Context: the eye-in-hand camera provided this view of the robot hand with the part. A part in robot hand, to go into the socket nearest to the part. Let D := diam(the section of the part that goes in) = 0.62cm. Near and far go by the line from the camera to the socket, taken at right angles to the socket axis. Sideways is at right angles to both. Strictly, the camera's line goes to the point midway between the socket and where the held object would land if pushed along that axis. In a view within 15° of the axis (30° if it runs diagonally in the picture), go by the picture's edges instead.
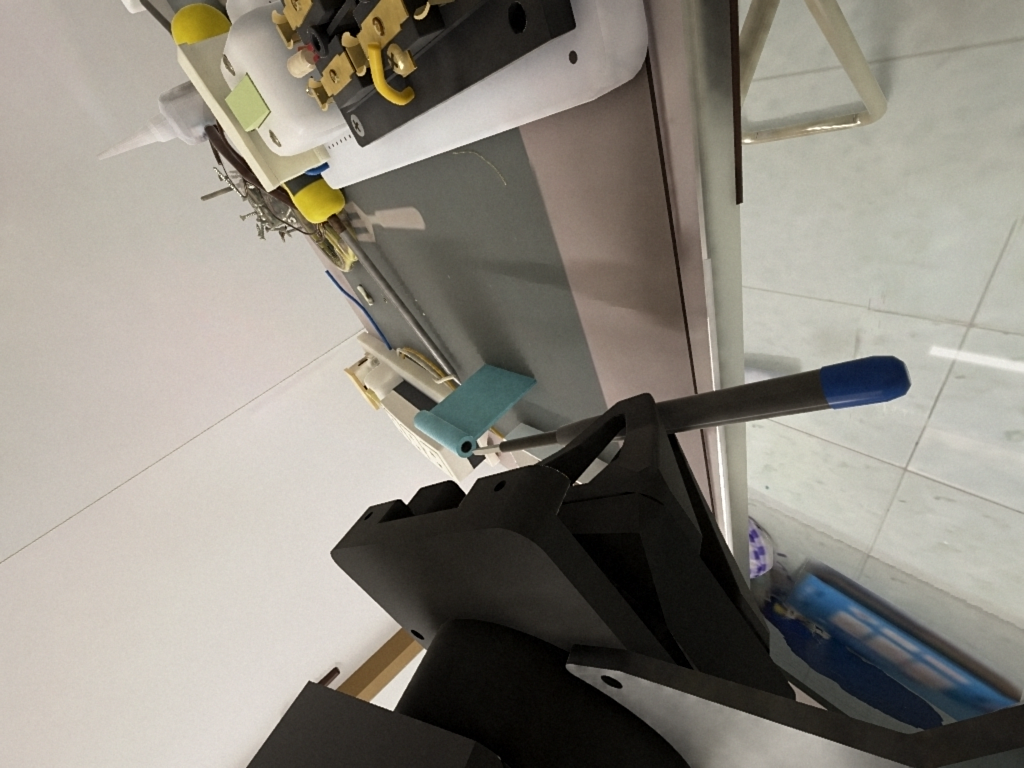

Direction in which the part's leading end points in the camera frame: [-0.62, 0.22, 0.75]
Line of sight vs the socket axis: 37°
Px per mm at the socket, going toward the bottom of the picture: 1.8

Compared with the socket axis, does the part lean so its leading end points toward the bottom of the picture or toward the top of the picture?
Down

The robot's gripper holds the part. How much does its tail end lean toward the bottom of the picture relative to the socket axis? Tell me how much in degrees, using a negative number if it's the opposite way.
-22

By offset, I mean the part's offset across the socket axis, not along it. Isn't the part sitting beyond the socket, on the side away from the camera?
Yes

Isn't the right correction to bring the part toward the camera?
Yes
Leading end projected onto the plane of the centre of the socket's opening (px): (470, 450)
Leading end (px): (473, 452)
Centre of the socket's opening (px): (466, 447)
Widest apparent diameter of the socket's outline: 12 px
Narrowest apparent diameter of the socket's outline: 10 px
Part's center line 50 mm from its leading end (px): (529, 442)

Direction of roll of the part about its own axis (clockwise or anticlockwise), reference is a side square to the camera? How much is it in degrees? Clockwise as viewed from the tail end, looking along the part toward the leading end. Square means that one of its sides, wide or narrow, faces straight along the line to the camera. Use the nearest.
Anticlockwise, 36°
